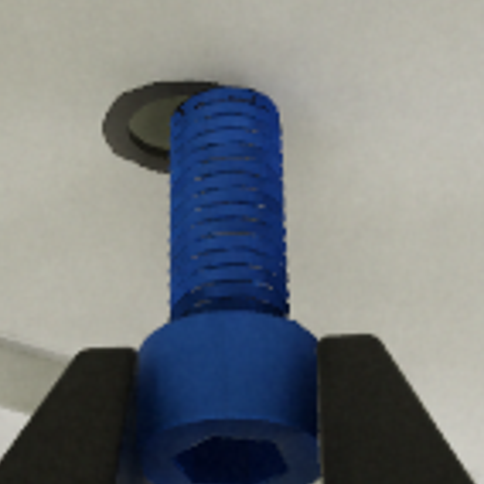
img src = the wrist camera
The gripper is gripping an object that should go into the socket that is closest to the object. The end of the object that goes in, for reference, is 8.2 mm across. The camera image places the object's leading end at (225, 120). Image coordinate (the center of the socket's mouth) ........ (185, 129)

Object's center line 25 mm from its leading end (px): (231, 419)
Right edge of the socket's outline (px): (244, 127)
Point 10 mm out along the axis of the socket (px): (186, 243)
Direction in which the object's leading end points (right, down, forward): [0.04, -0.84, 0.54]
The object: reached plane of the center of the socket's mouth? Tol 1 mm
Yes
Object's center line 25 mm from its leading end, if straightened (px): (233, 430)
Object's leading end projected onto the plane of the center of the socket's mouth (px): (224, 113)
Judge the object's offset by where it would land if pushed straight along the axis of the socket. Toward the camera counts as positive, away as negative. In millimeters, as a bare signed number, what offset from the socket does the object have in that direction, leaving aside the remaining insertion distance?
2
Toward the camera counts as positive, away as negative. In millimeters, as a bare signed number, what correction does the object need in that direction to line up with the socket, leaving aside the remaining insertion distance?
-2
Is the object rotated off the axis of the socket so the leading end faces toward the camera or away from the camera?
Away
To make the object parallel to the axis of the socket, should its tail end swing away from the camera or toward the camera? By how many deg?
Away, 3.9°
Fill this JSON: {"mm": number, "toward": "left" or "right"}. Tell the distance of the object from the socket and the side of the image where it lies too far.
{"mm": 3, "toward": "right"}
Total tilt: 3.9°
